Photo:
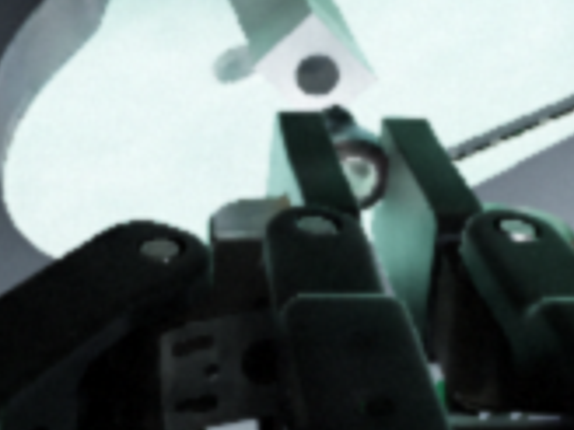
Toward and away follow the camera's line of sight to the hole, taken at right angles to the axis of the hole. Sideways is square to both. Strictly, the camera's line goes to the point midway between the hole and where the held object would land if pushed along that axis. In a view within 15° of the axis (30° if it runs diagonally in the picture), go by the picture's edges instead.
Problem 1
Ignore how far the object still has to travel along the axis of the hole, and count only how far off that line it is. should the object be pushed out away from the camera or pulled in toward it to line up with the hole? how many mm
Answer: pulled in toward the camera, 4.7 mm

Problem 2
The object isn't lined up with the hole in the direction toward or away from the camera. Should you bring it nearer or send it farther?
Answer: Nearer

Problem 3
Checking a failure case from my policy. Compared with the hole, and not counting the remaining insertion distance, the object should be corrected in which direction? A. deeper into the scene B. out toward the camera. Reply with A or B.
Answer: B
